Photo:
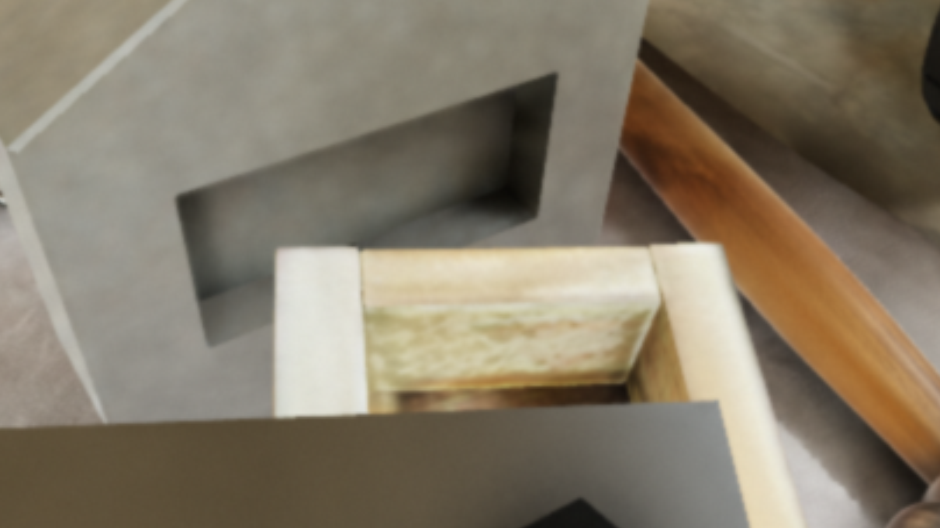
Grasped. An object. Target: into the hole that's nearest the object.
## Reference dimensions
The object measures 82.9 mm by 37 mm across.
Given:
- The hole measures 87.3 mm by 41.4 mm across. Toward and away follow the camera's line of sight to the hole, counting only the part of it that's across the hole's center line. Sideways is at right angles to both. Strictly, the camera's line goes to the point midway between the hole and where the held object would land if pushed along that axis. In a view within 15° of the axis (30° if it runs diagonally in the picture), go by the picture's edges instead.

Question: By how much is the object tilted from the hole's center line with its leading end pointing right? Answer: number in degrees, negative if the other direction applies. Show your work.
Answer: Leading end at (495, 303)
20 mm back along its center line: (507, 390)
If it were straight, that would be at (555, 369)
The difference has a component of 49.3 px left
At about 5.35 px/mm, that's 49.3 / 5.35 = 9.2 mm
Its back end leans asin(9.2 / 20) = 27° that way, so its leading end points right
Answer: 27

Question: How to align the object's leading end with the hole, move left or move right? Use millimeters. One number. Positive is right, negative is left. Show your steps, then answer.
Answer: Leading end at (495, 303), hole at (385, 208)
Gap along the axis ≈ 36.4 mm
Pushed straight in, it lands at (400, 199)
Its miss has a component of 17.2 px right
Scale that way ≈ 4.64 px/mm
Offset = 17.2 / 4.64 = 3.7 mm
Answer: -3.7

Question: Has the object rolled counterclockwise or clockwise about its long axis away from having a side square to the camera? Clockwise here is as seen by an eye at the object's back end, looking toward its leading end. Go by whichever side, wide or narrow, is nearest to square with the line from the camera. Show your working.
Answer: Across its leading end, its midline runs from (280, 308) to (695, 299)
Square to the camera, that would run from (287, 333) to (703, 274)
So it's rolled about 12° clockwise
Answer: clockwise

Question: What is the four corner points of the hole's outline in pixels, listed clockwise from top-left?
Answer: (173, 195), (558, 71), (537, 217), (207, 349)

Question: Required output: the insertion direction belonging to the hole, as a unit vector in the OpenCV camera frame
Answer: [-0.57, -0.66, 0.50]

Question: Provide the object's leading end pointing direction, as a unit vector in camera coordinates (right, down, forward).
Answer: [-0.12, -0.85, 0.52]

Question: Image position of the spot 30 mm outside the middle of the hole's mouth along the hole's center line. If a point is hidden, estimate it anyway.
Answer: (461, 294)
